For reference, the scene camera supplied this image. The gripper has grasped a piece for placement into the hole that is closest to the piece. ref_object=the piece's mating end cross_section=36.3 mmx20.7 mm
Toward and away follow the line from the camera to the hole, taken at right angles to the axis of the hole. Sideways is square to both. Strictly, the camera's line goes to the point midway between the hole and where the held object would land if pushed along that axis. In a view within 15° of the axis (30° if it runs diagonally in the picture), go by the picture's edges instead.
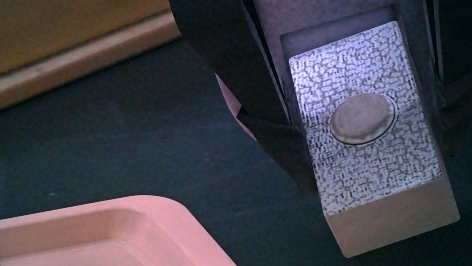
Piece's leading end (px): [351, 60]
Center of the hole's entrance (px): [346, 51]
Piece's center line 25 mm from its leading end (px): [365, 114]
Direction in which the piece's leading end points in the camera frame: [-0.12, -0.69, 0.71]
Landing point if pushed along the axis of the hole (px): [346, 50]
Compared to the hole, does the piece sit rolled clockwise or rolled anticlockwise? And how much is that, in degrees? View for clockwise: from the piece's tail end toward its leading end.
9° anticlockwise
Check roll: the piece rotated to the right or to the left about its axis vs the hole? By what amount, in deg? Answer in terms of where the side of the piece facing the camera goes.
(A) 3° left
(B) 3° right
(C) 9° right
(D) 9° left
D
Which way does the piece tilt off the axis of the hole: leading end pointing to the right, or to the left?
Right
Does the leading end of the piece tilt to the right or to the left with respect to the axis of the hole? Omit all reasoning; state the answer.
Right
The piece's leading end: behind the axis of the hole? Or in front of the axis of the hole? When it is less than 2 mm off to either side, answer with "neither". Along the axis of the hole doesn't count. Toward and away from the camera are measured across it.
neither
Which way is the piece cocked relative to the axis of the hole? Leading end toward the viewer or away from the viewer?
Toward
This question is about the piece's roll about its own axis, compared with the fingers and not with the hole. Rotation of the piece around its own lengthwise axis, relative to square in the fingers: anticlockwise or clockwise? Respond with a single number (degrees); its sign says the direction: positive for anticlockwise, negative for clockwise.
+8
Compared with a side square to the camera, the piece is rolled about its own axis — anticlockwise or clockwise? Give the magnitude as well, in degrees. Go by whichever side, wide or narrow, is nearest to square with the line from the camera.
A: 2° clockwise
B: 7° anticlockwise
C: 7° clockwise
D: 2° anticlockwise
B
